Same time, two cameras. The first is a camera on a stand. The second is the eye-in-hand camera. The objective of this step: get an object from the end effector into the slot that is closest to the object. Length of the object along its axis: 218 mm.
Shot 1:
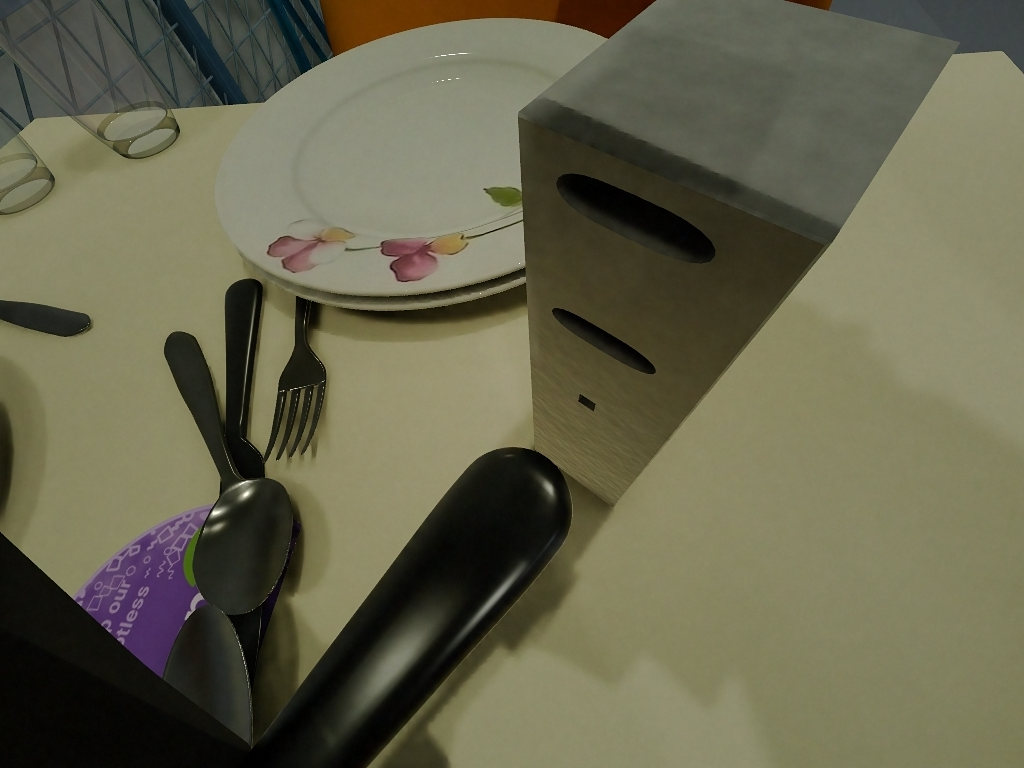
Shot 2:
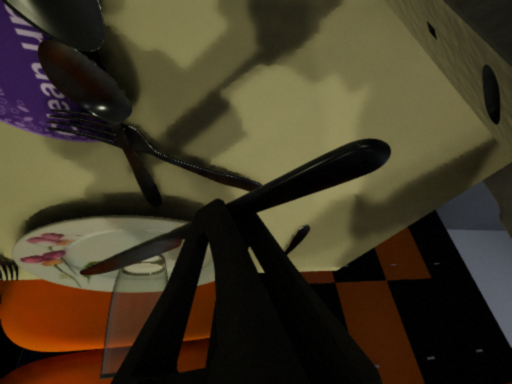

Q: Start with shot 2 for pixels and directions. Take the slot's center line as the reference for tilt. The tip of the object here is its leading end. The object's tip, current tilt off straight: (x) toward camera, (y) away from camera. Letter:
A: x
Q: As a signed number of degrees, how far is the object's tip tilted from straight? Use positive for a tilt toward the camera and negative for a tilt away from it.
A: +2°
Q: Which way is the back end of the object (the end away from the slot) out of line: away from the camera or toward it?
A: Away from the camera
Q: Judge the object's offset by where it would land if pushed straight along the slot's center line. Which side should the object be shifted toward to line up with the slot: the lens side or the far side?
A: the lens side
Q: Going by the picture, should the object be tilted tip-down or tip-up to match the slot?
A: tip-up
